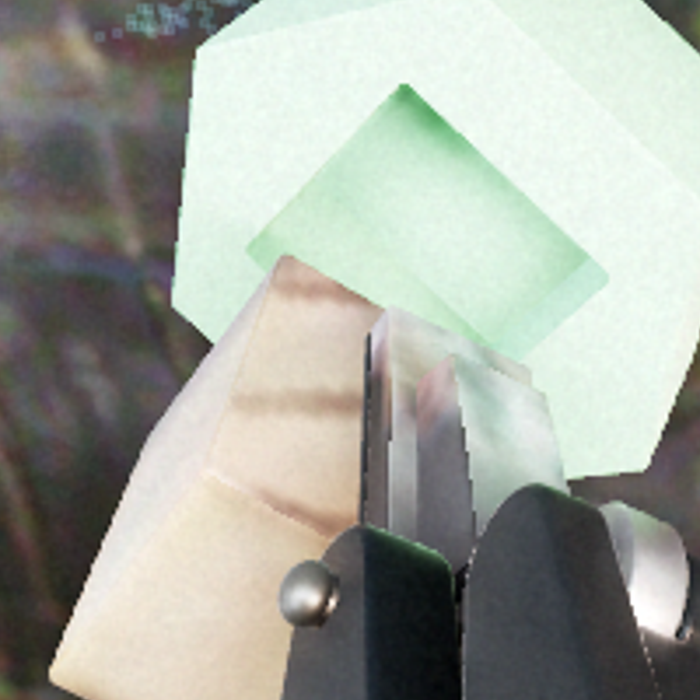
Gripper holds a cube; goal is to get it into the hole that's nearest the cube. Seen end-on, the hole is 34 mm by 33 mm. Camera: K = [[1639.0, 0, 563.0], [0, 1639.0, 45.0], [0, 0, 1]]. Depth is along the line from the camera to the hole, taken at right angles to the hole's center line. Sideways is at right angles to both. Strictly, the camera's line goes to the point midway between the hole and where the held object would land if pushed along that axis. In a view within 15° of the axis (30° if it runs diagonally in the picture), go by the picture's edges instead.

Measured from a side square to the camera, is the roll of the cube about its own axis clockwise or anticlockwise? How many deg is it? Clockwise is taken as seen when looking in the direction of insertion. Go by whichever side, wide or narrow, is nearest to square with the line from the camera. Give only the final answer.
18.5° clockwise
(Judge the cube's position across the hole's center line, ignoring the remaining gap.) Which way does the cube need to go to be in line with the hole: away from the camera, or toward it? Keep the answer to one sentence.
It needs to go toward the camera.
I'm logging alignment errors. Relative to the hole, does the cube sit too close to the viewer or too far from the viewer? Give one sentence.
It sits too far from the viewer.
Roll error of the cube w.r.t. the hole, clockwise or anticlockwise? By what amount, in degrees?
6.1° anticlockwise
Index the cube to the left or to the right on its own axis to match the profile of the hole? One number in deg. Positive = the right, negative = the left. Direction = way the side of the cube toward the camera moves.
+6.1
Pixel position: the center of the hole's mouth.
(421,263)
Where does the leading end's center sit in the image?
(332,411)
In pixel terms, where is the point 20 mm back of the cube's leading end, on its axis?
(296,544)
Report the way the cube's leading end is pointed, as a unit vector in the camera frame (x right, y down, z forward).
[0.05, -0.44, 0.90]
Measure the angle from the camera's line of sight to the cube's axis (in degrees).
40.0
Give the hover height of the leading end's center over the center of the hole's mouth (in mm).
22.9
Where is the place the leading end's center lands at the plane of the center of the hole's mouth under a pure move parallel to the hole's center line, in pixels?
(411,303)
